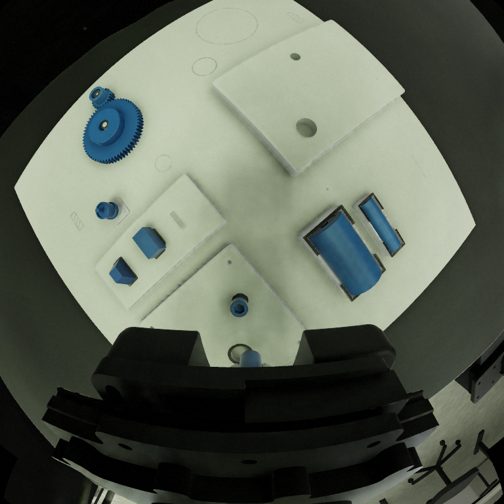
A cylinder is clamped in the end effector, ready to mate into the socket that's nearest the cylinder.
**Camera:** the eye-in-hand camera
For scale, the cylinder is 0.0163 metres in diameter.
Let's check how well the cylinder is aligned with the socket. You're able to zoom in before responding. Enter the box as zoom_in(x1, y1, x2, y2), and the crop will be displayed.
zoom_in(200, 300, 300, 400)
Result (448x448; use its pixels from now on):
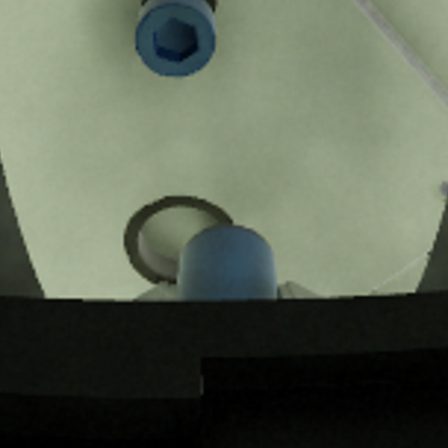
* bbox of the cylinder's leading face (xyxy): [179, 222, 275, 305]

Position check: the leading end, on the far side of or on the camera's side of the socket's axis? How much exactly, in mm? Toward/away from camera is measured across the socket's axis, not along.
8.6 mm to the camera's side

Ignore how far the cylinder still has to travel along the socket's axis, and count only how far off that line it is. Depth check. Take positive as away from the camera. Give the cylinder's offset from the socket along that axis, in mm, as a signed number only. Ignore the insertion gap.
-8.6
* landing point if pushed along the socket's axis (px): (226, 207)
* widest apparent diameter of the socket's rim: 90 px
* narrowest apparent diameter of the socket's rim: 74 px
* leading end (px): (227, 264)
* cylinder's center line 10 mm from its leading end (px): (227, 291)

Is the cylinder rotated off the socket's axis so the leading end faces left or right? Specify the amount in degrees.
0°
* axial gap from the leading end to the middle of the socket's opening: 20.7 mm

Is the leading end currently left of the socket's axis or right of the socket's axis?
right

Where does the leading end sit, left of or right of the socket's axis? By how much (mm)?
8.1 mm right
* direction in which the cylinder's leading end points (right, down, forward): [-0.01, -0.02, 1.00]
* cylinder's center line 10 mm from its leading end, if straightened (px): (227, 296)
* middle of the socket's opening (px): (182, 244)
